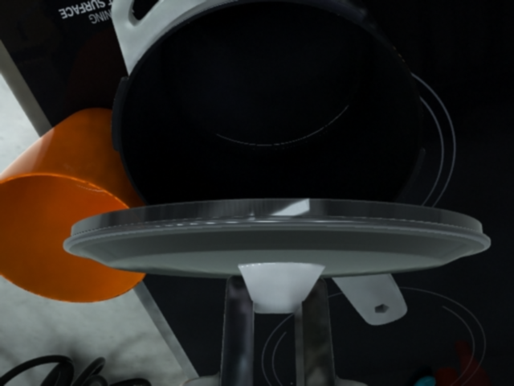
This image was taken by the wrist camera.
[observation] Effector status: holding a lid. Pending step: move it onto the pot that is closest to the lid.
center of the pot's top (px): [269, 150]
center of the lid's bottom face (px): [274, 238]
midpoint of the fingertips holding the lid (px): [274, 291]
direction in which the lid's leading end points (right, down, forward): [0.00, -0.98, 0.22]
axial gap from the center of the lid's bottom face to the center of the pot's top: 54.5 mm
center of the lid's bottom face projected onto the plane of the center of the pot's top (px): [270, 136]
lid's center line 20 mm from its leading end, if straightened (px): [275, 291]
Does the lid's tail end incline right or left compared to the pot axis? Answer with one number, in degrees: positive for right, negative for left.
-1
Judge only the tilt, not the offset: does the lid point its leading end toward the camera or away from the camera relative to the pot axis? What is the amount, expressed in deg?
toward, 39°
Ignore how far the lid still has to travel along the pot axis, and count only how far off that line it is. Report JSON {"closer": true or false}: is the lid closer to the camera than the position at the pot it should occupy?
{"closer": true}
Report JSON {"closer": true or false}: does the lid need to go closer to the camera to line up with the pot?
{"closer": false}
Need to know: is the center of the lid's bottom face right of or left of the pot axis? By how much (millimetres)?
right, 0.6 mm
